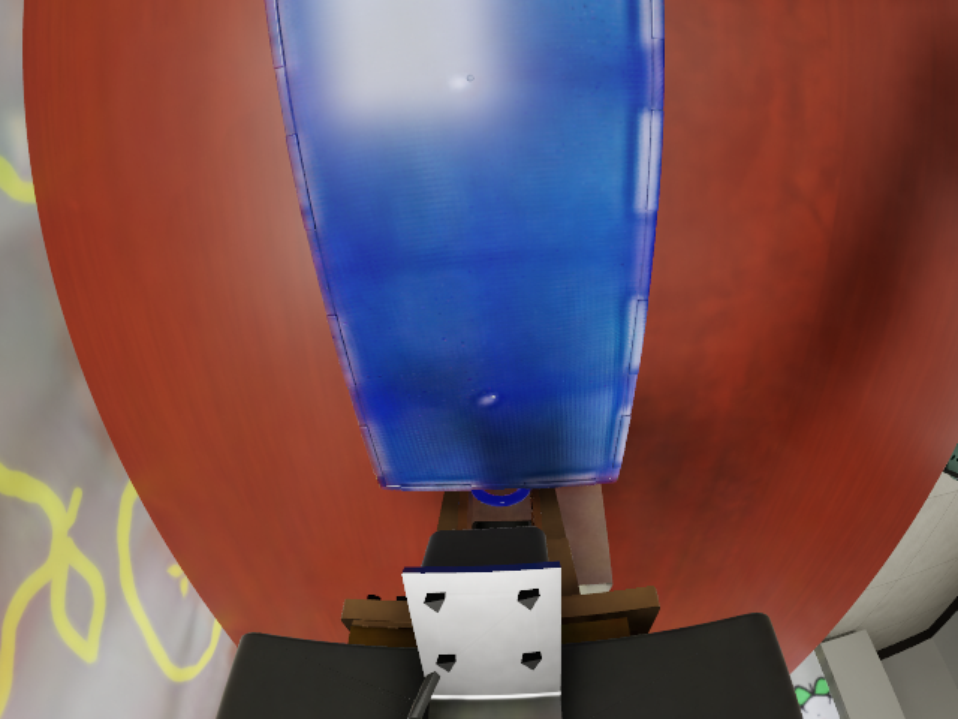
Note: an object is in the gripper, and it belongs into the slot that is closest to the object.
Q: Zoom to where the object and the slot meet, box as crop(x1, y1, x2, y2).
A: crop(380, 320, 620, 560)
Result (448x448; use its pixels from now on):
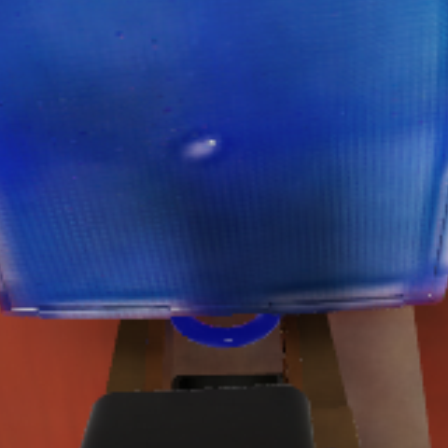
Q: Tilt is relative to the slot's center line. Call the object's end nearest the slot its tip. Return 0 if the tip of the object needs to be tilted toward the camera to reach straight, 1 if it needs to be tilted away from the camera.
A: 1
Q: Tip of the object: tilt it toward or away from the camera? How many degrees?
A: Away, 10°
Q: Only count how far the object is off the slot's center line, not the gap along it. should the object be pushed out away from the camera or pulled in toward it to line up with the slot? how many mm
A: pulled in toward the camera, 1.7 mm
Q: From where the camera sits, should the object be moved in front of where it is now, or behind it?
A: in front
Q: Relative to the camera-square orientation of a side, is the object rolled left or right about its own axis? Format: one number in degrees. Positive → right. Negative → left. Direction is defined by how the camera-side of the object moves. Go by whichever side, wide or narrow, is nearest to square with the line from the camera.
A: -2
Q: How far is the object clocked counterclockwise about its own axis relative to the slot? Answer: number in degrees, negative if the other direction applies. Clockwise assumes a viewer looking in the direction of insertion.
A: 1
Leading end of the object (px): [227, 343]
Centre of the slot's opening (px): [231, 384]
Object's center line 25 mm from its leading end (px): [222, 257]
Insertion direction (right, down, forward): [0.08, 0.70, 0.71]
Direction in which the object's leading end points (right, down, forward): [0.07, 0.81, 0.58]
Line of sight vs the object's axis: 37 degrees
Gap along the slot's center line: 16.0 mm
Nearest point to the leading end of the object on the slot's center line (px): [228, 351]
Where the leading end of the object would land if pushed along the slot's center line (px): [230, 377]
